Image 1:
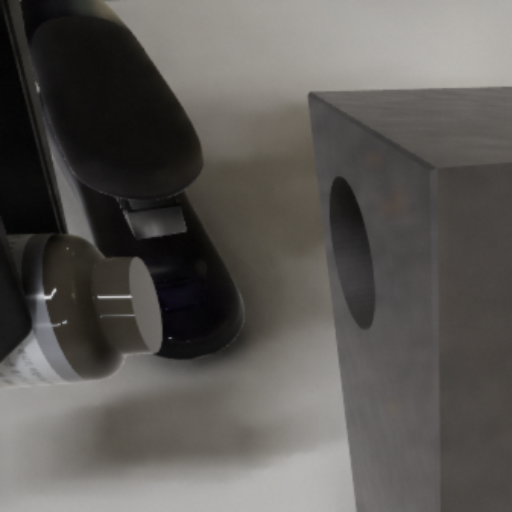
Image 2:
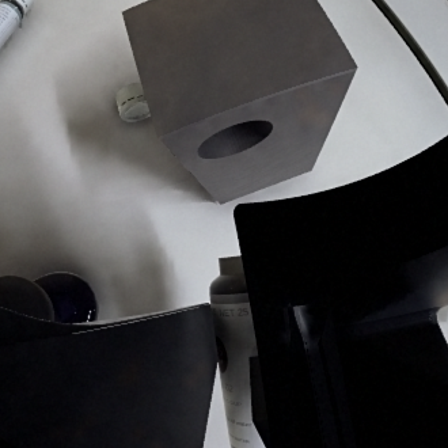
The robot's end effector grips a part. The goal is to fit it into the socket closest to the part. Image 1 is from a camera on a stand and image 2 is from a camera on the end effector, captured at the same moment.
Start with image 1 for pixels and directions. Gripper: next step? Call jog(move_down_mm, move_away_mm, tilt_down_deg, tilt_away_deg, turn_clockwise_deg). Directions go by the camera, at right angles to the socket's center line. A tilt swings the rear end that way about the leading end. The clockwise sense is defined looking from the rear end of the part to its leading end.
jog(-3.7, -12.6, 4, -13, 0)
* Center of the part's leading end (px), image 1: x=146, y=305
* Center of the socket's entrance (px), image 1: x=351, y=256
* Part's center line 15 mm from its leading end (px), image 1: x=51, y=311
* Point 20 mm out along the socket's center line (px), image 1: x=230, y=271
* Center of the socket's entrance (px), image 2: x=235, y=140
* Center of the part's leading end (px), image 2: x=243, y=255
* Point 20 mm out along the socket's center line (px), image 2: x=258, y=199
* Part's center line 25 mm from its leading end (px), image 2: x=252, y=332
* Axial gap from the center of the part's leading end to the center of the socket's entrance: 0.0337 m
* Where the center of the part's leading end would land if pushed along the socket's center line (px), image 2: x=208, y=159
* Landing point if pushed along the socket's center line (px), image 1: x=338, y=279
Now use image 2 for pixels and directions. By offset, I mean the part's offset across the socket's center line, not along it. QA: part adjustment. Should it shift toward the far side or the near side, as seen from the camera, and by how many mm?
Near side, 8.2 mm
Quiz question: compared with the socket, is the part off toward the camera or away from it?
Away from it
